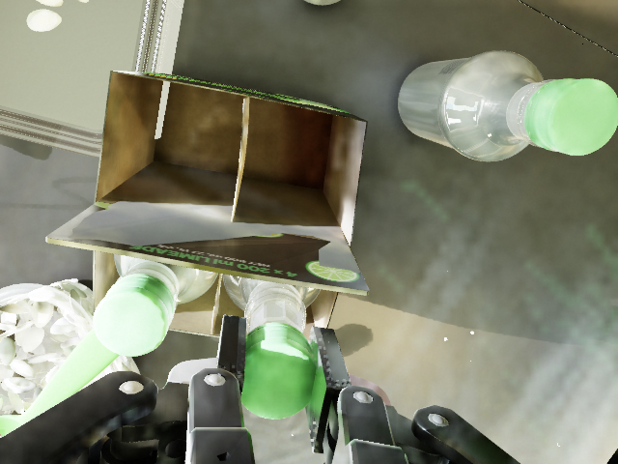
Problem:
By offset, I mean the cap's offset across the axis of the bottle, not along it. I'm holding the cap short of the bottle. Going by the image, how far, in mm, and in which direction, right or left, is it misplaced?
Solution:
1 mm, left
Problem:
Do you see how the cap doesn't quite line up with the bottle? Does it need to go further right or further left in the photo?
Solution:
It needs to go further right.
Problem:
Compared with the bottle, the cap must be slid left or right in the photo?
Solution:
Right
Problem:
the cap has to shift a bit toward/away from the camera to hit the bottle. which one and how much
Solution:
away, 2 mm
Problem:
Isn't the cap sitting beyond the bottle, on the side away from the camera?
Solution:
No
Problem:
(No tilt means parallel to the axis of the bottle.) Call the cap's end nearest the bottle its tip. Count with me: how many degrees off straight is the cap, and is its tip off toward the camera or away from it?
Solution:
5 degrees, away from the camera.
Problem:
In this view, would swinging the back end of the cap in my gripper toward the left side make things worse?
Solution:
No
